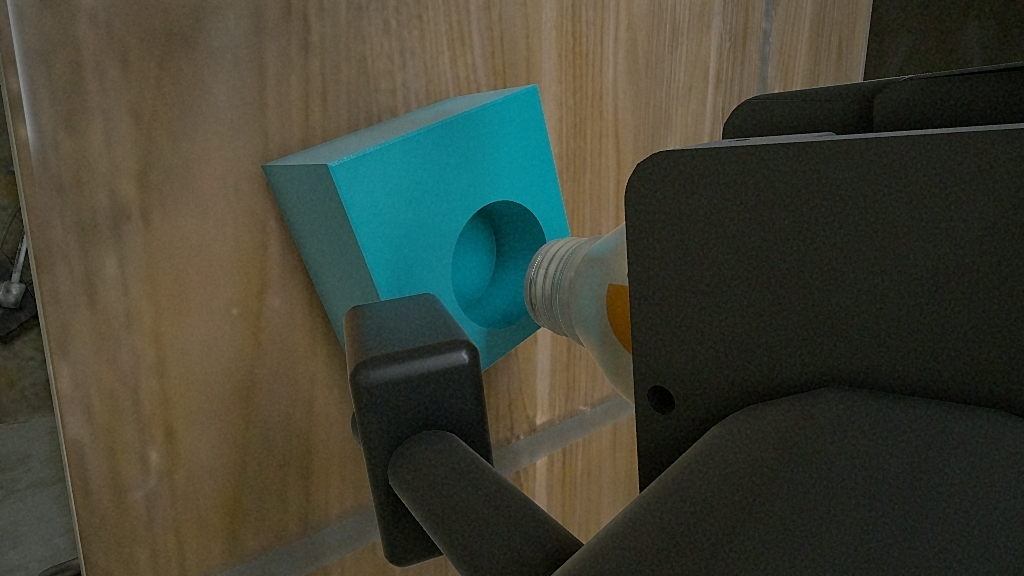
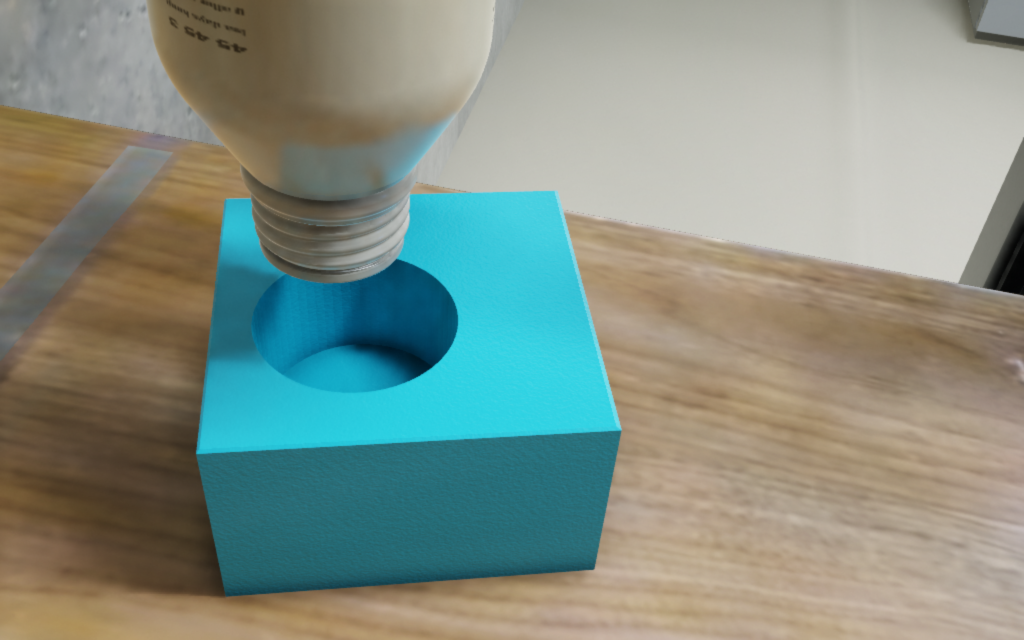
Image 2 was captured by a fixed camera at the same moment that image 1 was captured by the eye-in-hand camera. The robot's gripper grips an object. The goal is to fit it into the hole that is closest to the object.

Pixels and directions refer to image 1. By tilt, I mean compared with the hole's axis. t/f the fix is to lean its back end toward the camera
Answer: false
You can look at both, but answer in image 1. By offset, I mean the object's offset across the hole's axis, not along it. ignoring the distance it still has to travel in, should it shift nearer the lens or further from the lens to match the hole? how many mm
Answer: nearer the lens, 3.5 mm
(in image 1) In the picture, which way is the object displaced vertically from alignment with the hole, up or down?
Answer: Down
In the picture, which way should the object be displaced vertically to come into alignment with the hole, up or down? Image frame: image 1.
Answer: Up
